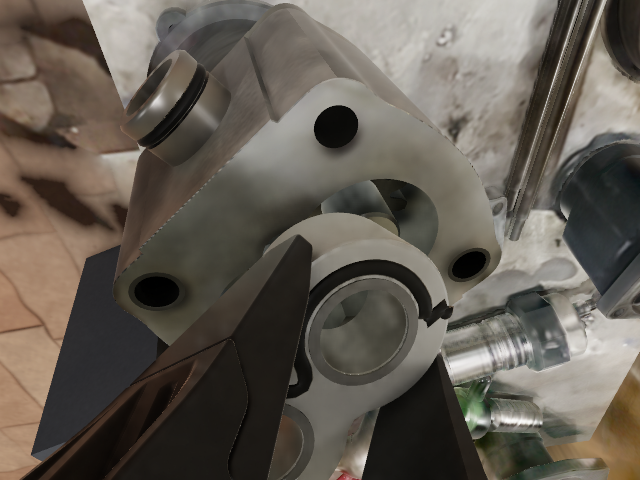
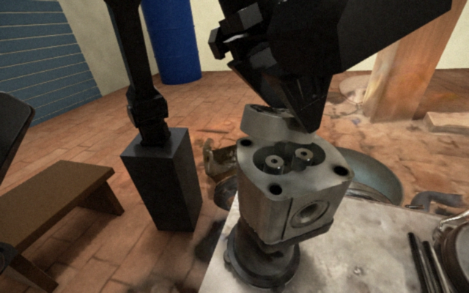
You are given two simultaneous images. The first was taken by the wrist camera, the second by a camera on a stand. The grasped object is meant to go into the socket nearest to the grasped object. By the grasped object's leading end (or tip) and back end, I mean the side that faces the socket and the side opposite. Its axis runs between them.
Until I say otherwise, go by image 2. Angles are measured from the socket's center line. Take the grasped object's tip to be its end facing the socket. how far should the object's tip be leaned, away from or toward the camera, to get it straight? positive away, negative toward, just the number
+19°
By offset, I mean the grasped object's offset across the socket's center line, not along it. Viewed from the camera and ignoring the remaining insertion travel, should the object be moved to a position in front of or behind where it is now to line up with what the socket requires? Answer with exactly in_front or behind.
in_front
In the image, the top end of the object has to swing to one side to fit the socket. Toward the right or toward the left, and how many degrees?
Toward the left, 8°
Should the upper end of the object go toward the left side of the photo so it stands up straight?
Yes
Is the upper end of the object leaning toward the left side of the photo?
No
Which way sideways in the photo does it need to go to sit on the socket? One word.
right
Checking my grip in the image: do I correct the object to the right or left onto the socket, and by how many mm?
Right, 15 mm
